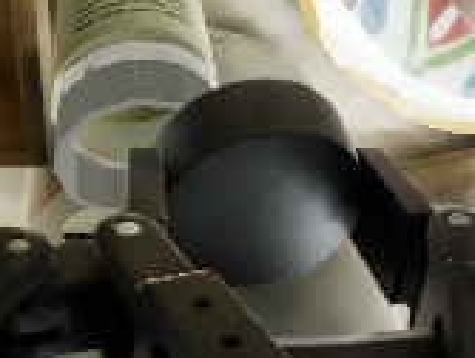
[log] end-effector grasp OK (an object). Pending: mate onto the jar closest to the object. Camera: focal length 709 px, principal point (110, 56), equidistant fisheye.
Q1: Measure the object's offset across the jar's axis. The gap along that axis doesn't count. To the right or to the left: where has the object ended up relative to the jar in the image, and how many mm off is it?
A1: To the right, 26.1 mm

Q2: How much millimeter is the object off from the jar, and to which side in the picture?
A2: 26.1 mm to the right

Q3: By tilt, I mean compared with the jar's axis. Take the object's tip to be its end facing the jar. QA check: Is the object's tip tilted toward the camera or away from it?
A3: The tip is tilted 6° away from the camera.
